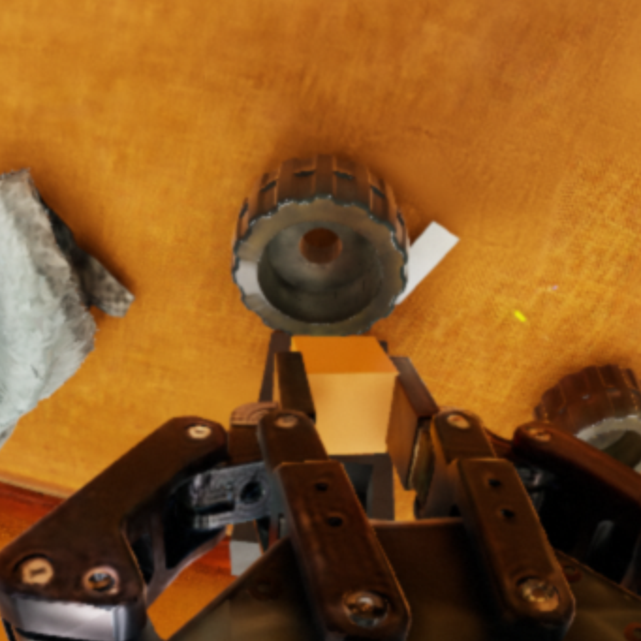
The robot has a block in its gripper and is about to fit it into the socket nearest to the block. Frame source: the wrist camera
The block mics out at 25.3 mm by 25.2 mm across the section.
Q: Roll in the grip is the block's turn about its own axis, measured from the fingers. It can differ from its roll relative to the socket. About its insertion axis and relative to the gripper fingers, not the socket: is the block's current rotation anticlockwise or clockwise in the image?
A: anticlockwise
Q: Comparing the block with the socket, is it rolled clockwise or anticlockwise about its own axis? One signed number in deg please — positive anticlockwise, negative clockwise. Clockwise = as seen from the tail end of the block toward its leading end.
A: 13
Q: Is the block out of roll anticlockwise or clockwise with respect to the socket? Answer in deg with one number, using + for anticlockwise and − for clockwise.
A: 13
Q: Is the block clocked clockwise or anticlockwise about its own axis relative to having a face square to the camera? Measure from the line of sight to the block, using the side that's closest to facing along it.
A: Anticlockwise
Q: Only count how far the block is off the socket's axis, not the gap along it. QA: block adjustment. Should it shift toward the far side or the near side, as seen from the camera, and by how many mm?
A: Near side, 6.0 mm
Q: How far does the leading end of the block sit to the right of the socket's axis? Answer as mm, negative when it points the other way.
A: -0.7
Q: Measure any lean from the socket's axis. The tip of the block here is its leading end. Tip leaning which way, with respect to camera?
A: Toward the camera.
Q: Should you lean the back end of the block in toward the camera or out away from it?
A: toward
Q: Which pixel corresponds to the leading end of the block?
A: (334, 431)
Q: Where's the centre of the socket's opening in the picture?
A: (327, 495)
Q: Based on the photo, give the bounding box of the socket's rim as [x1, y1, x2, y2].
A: [276, 457, 373, 537]
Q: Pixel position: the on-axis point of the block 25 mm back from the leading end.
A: (342, 354)
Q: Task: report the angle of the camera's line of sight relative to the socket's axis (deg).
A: 38°
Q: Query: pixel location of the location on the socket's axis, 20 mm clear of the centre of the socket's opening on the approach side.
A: (333, 453)
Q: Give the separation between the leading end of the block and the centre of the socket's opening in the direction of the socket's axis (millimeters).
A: 23.1 mm
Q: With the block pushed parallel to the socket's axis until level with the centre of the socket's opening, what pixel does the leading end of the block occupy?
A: (327, 480)
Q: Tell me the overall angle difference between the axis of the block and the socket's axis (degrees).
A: 15°
